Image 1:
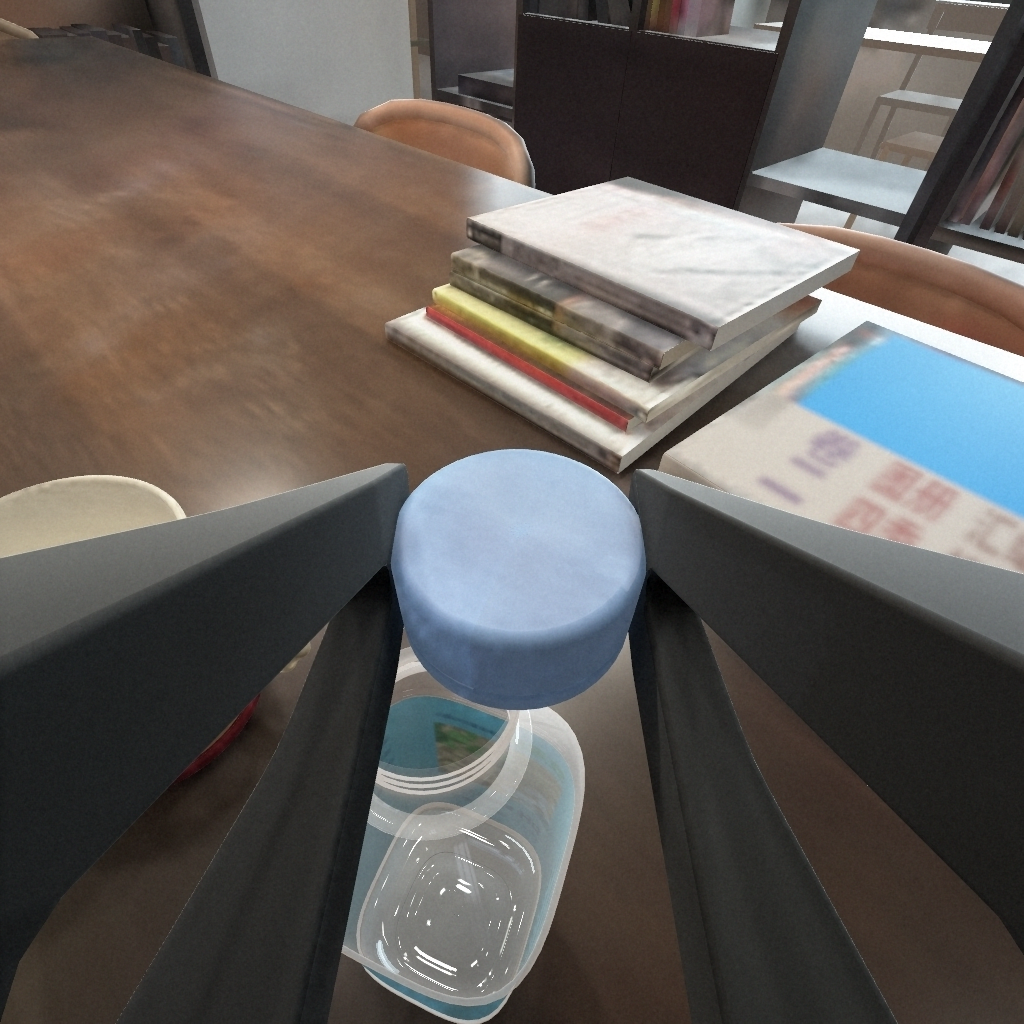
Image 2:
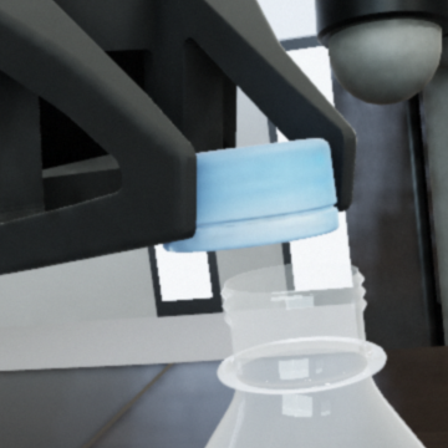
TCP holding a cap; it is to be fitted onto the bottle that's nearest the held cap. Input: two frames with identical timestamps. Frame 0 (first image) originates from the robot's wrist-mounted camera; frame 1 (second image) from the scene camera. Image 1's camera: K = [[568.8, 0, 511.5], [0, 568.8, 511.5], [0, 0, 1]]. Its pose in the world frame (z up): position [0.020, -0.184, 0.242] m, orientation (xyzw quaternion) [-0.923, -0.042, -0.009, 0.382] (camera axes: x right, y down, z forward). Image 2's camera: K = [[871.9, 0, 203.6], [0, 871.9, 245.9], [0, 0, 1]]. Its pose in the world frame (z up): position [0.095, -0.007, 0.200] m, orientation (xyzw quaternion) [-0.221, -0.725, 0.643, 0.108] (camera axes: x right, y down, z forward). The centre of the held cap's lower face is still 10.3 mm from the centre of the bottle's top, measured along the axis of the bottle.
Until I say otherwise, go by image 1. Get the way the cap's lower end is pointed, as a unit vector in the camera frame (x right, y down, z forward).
[-0.02, 0.66, 0.75]
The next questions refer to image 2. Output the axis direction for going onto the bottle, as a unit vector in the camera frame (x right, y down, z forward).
[0.13, 0.98, 0.15]
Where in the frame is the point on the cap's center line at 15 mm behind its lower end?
[240, 153]
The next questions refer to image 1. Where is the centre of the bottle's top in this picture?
[428, 679]
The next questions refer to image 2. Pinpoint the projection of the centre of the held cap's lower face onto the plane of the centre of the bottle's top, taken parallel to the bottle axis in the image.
[258, 297]
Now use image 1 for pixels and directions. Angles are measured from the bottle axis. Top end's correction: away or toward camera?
away
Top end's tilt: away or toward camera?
toward
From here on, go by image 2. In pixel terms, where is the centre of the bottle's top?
[291, 279]
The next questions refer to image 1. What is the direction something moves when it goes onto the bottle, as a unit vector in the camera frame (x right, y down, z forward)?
[-0.05, 0.70, 0.71]
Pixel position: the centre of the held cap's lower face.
[516, 603]
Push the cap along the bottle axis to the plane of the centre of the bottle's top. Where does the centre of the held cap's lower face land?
[512, 643]
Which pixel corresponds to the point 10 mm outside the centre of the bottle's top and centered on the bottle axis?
[423, 641]
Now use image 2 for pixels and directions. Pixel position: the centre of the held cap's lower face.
[251, 239]
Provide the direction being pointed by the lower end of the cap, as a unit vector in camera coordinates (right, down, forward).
[0.13, 0.99, 0.09]
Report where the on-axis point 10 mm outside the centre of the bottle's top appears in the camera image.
[285, 227]
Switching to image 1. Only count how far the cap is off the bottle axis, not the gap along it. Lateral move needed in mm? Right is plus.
-12.3 mm
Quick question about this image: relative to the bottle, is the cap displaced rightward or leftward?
It's displaced rightward.
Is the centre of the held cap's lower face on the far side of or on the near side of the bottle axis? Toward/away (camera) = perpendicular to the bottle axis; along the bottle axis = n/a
Far side
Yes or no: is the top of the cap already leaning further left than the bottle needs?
yes
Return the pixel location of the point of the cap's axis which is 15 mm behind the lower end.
[519, 533]
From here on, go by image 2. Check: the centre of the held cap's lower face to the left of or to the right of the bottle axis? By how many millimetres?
Left, 6.3 mm
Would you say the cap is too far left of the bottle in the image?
Yes
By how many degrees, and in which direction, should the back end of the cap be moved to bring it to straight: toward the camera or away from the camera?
4°, toward the camera
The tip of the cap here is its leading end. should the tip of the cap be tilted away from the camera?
yes
